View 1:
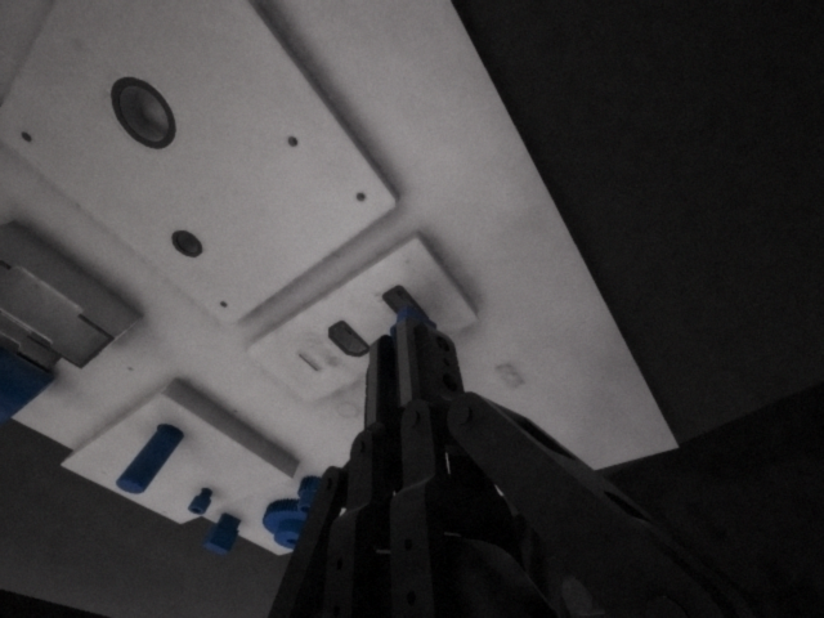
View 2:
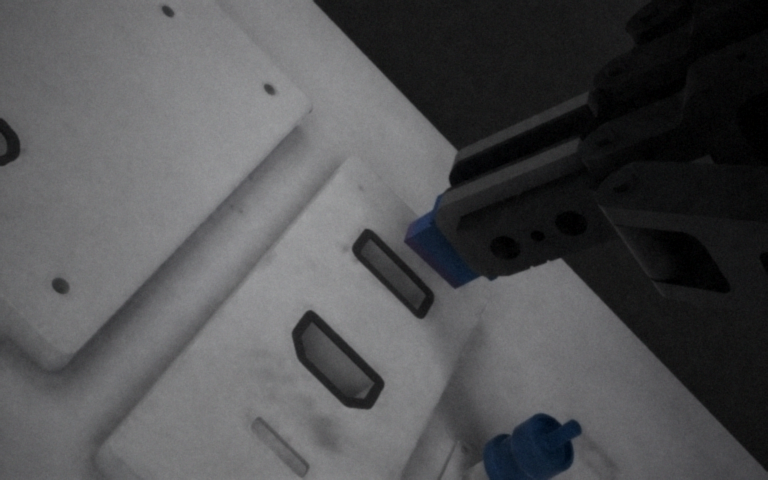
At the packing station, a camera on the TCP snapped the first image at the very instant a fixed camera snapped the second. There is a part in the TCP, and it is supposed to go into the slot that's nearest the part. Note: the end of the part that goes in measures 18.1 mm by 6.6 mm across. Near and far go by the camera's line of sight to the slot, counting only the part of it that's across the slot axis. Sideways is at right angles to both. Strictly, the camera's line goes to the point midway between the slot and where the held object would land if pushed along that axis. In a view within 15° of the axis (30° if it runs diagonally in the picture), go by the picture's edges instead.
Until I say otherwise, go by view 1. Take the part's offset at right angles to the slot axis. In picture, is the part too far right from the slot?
Yes
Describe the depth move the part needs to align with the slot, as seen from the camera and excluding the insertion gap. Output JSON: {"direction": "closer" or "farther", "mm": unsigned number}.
{"direction": "farther", "mm": 0.7}
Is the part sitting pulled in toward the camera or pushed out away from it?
Pulled in toward the camera, 0.7 mm.
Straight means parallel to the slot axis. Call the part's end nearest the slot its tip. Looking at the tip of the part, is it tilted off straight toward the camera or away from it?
Toward
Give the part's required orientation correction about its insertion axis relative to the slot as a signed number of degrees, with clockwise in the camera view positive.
11.5°
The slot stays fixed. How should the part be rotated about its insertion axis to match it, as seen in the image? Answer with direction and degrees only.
clockwise 11.5 degrees
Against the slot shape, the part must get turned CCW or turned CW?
CW
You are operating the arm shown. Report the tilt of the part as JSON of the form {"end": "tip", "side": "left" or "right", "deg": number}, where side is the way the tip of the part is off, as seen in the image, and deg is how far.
{"end": "tip", "side": "left", "deg": 1.8}
